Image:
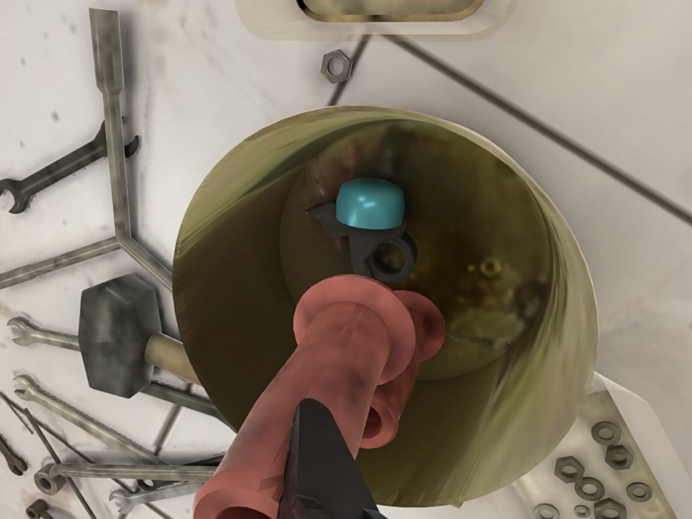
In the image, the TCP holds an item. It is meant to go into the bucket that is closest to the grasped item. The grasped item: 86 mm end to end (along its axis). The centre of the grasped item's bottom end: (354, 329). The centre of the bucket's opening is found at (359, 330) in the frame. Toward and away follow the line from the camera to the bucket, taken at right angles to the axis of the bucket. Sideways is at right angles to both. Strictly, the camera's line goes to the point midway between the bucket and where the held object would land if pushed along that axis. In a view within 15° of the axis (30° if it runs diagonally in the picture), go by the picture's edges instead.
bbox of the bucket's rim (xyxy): [175, 110, 594, 503]
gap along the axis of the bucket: 13.7 mm
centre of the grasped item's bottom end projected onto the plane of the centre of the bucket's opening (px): (365, 313)
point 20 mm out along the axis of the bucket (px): (343, 356)

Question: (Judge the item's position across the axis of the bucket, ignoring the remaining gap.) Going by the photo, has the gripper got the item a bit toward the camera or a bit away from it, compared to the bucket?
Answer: A bit toward the camera, 7.8 mm.

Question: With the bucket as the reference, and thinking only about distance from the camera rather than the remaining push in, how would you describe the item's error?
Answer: Closer to the camera than the target

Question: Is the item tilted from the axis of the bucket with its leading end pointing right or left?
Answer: left

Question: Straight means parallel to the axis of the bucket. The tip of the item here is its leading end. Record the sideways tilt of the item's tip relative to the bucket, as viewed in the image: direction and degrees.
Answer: Left, 4°
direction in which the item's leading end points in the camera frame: [0.26, -0.37, 0.89]
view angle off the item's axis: 33°

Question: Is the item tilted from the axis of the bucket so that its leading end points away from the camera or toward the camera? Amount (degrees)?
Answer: 1° toward
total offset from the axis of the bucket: 7.9 mm
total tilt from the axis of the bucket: 4°
